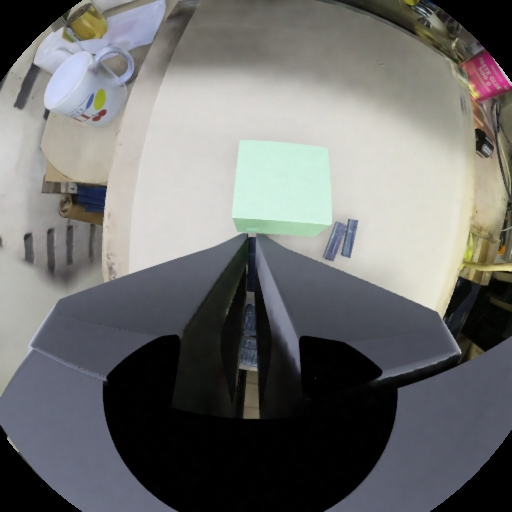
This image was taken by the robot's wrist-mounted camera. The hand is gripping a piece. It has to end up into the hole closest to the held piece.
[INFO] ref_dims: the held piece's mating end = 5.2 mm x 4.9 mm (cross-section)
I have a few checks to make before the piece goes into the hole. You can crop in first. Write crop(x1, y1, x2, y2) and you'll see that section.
crop(200, 190, 310, 300)
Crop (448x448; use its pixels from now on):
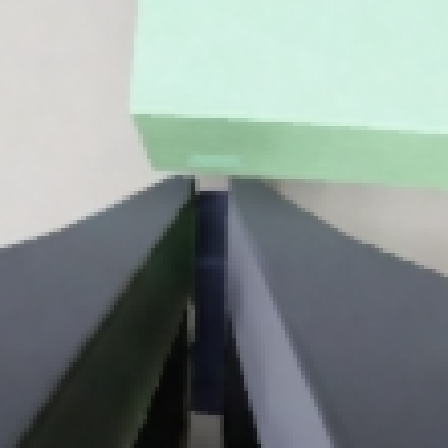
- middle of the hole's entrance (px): (215, 161)
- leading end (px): (212, 195)
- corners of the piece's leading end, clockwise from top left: (189, 192), (235, 190), (233, 199), (189, 201)
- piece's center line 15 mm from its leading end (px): (218, 336)
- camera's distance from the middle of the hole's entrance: 9.1 cm
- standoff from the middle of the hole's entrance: 3.2 mm
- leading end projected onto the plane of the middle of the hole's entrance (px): (213, 167)
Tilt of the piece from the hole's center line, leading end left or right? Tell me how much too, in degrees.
6° left
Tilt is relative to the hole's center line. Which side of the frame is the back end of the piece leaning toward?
Right
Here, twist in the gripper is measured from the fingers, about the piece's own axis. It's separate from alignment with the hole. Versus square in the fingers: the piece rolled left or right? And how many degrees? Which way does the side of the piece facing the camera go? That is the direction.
Can't tell exactly from this view: somewhere between 14° left and 25° right. A closer look or another angle would help.
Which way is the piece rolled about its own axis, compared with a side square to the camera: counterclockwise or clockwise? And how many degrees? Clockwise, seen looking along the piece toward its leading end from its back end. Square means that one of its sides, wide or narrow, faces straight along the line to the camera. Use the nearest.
Can't tell exactly from this view: probably between 9° clockwise and 31° counterclockwise. A closer look or another angle would help.
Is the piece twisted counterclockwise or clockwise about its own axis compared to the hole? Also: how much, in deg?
Hard to tell from this view: probably between 16° clockwise and 24° counterclockwise. A closer look or another angle would help.
